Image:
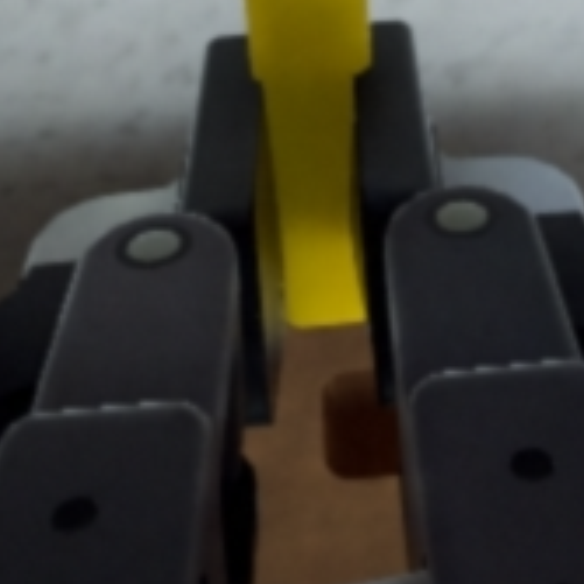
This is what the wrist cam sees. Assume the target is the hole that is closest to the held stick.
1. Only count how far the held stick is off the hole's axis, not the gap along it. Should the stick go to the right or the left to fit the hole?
It should go to the right.
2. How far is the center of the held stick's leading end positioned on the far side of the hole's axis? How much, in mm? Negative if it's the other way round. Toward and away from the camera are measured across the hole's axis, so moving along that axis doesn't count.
0
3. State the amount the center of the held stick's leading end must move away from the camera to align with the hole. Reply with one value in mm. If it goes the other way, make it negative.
0
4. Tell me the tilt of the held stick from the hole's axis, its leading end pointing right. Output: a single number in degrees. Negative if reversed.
1
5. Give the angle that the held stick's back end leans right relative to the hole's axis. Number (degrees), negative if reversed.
-1
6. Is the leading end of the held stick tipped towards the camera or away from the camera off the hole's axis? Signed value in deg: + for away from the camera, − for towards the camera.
-7
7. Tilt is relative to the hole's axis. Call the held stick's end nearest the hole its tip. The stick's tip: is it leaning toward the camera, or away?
toward
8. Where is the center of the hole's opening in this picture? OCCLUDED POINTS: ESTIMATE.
x=377, y=421
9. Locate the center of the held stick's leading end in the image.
x=329, y=292
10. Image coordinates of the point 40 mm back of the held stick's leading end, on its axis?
x=309, y=26
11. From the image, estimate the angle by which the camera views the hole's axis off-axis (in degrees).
28°
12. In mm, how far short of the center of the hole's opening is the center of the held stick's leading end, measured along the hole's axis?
31 mm
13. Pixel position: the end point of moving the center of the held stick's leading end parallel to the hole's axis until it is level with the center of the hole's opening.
x=338, y=426
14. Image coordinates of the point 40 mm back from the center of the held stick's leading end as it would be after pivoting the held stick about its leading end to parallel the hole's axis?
x=315, y=59
